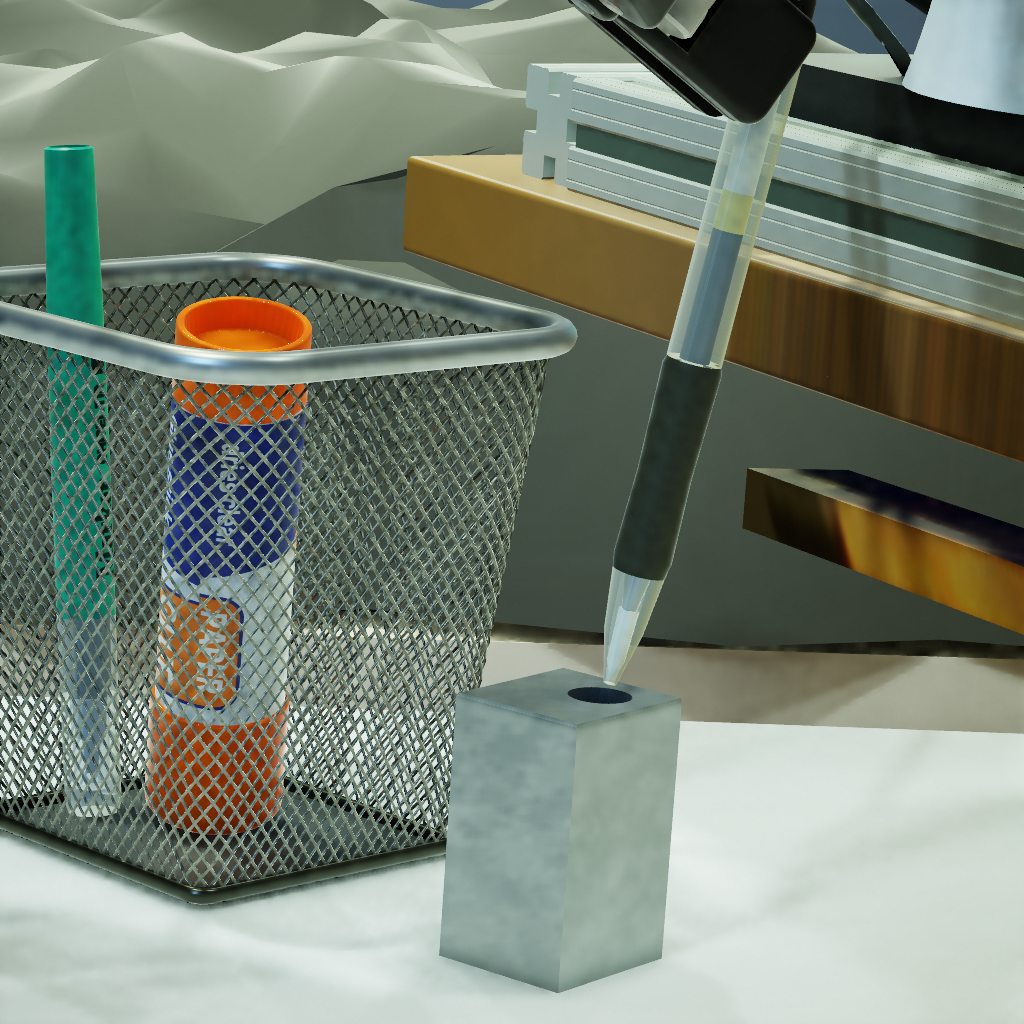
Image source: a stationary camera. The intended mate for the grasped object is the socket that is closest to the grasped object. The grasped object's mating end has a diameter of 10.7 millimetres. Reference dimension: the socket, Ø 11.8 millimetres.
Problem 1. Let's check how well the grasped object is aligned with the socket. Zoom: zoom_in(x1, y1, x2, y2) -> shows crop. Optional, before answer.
zoom_in(440, 480, 700, 740)
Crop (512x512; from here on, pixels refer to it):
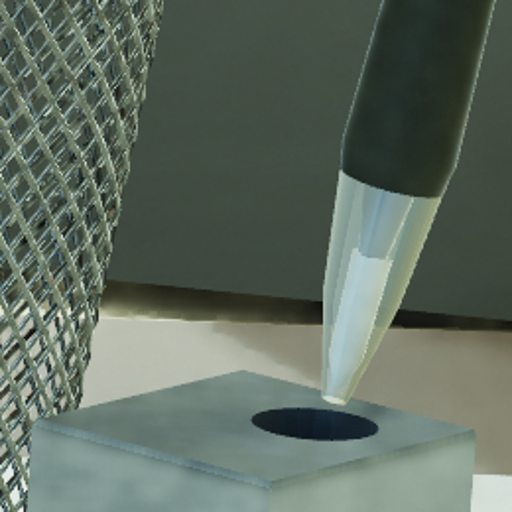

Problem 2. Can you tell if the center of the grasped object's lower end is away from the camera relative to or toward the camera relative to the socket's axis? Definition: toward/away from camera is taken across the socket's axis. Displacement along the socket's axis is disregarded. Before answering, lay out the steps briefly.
Leading end at (334, 400), socket at (314, 424)
Gap along the axis ≈ 2.0 mm
Pushed straight in, it lands at (332, 420)
Its miss has a component of 4.7 px away from the camera
Scale that way ≈ 2.65 px/mm
Offset = 4.7 / 2.65 = 1.8 mm
Answer: away

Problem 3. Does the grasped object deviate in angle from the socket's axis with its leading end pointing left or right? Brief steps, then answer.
Leading end at (334, 400)
30 mm back along its center line: (415, 92)
If it were straight, that would be at (358, 84)
The difference has a component of 57.5 px right
At about 10.89 px/mm, that's 57.5 / 10.89 = 5.3 mm
Its back end leans asin(5.3 / 30) = 10° that way, so its leading end points left
Answer: left

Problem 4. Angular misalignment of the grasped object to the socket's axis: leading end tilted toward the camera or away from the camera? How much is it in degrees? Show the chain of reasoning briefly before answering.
If it were straight, the grasped object would be seen about 76° from end-on
It's seen about 77° from end-on
Its back end leans 77 - 76 = 1° away from the camera, so its leading end points toward the camera
Answer: toward, 1°

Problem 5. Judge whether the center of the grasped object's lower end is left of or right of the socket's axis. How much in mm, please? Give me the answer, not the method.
right, 1.6 mm

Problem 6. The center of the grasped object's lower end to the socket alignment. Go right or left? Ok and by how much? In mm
left, 1.6 mm
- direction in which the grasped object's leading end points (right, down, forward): [-0.24, 0.95, 0.20]
